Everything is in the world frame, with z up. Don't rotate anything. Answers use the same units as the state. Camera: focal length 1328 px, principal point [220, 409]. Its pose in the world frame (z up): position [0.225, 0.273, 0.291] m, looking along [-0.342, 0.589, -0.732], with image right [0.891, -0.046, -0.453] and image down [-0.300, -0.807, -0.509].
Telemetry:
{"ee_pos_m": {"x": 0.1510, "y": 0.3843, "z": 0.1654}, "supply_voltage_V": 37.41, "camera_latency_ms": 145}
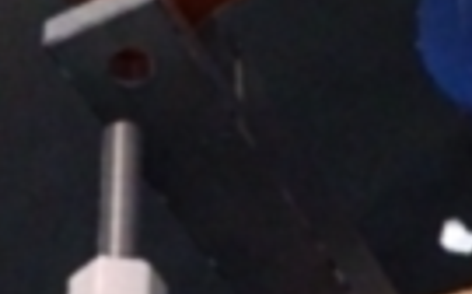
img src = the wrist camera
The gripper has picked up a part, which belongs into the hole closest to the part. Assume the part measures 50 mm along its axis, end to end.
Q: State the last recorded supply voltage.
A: 37.41 V
